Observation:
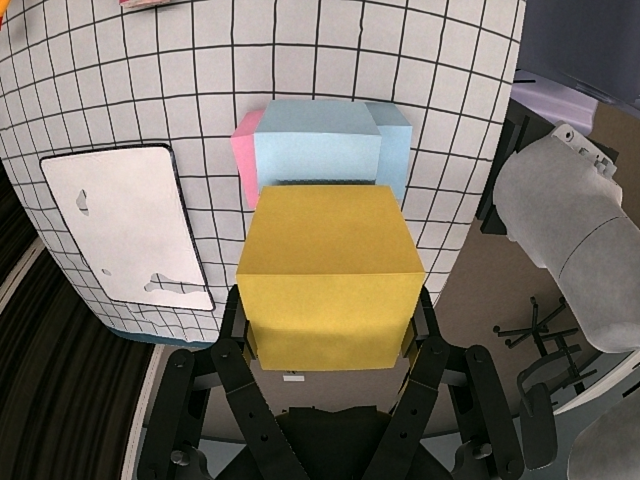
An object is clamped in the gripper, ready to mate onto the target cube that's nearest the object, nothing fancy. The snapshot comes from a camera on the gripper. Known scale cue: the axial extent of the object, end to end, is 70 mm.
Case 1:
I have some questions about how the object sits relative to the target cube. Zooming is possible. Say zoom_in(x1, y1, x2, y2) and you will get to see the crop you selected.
zoom_in(150, 70, 520, 440)
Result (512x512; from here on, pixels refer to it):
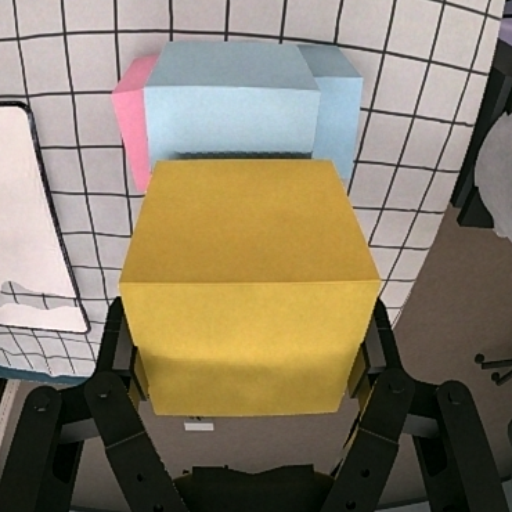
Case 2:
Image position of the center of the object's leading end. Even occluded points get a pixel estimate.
(243, 230)
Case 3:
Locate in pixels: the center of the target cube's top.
(230, 164)
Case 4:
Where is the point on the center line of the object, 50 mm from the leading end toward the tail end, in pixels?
(247, 316)
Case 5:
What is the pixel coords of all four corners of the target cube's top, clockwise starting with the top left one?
(141, 86), (323, 91), (301, 229), (154, 227)
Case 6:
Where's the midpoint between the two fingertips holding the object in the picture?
(247, 296)
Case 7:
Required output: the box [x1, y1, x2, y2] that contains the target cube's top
[141, 86, 323, 229]
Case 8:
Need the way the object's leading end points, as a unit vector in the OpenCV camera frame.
[-0.01, -0.60, 0.80]
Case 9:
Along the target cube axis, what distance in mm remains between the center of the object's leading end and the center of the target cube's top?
14 mm
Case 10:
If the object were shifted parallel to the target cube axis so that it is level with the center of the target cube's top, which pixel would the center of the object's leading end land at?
(242, 210)
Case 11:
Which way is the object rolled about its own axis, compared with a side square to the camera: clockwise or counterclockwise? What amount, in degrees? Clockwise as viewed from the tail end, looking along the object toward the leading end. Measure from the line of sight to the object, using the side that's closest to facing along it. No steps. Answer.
Clockwise, 2°
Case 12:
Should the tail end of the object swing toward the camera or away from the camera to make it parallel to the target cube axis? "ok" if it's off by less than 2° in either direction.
Away
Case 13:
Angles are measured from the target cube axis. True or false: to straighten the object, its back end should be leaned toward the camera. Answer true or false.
false
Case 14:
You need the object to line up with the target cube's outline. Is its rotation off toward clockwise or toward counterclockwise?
It's off toward counterclockwise.
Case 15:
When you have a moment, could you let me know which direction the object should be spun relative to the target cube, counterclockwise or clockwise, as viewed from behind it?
Clockwise
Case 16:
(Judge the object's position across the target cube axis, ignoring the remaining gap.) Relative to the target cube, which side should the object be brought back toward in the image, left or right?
Left
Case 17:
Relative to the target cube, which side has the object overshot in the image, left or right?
Right
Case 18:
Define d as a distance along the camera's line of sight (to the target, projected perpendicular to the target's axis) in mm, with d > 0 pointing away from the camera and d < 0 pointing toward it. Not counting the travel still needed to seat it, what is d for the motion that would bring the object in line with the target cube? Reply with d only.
-25
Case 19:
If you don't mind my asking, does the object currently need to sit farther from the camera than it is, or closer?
closer
